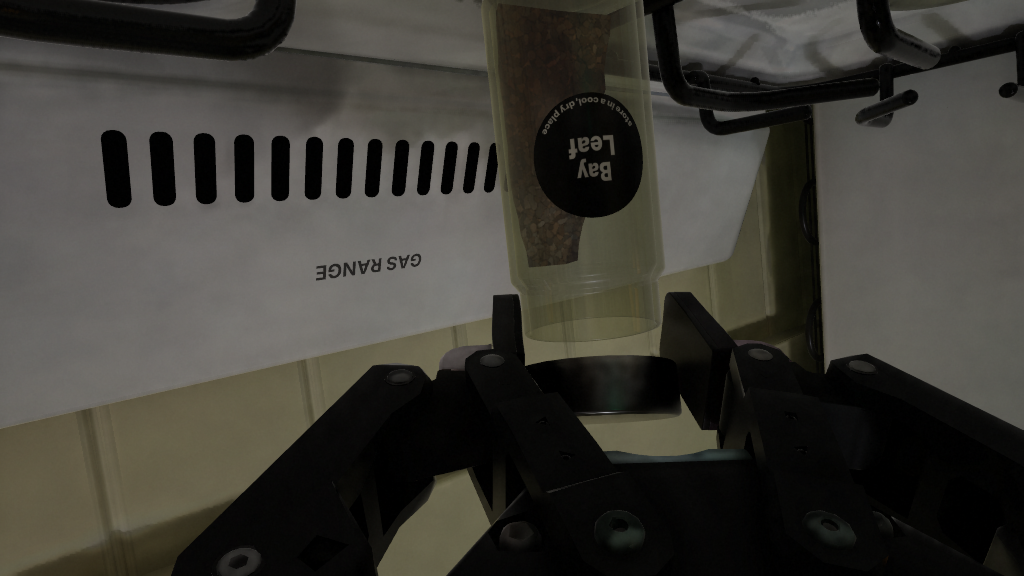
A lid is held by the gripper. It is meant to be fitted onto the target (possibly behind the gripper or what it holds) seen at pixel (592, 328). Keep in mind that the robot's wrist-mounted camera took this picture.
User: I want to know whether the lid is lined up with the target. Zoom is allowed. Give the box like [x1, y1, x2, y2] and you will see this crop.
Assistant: [460, 220, 690, 450]
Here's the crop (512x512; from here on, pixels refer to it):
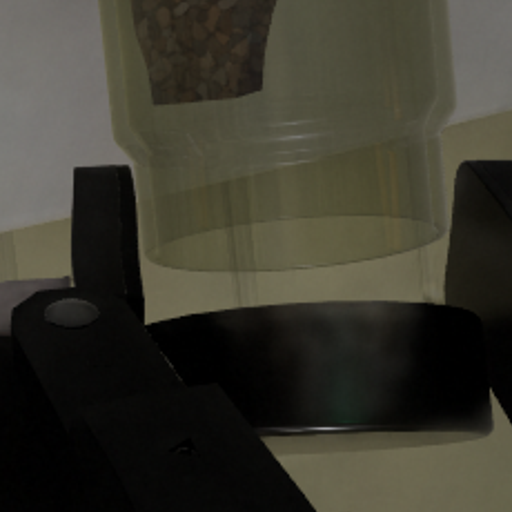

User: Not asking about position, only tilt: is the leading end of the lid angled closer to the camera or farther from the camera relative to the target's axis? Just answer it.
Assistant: Farther

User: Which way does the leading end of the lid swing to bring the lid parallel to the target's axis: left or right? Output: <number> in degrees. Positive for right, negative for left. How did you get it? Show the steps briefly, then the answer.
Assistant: Leading end at x=298, y=329
10 mm back along its center line: x=305, y=411
If it were straight, that would be at x=306, y=408
The difference has a component of 1.4 px left
At about 8.24 px/mm, that's 1.4 / 8.24 = 0.2 mm
Its back end leans asin(0.2 / 10) = 1° that way, so its leading end points right
So: -1

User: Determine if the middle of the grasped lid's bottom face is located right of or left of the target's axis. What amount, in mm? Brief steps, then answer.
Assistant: Leading end at x=298, y=329, target at x=294, y=242
Gap along the axis ≈ 10.1 mm
Pushed straight on, it lands at x=291, y=248
Its miss has a component of 3.6 px left
Scale that way ≈ 8.14 px/mm
Offset = 3.6 / 8.14 = 0.4 mm
So: Left, 0.4 mm

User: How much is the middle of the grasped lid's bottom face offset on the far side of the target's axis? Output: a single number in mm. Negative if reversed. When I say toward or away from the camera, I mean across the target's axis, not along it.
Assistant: -4.4

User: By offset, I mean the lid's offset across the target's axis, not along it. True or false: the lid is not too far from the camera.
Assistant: True

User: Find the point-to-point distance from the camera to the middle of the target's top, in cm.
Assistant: 16.9 cm

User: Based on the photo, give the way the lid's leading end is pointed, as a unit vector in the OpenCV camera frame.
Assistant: [-0.04, -0.96, 0.27]

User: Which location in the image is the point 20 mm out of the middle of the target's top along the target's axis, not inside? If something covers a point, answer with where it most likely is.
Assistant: x=308, y=396

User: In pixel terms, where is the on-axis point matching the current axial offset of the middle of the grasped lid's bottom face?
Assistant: x=301, y=320
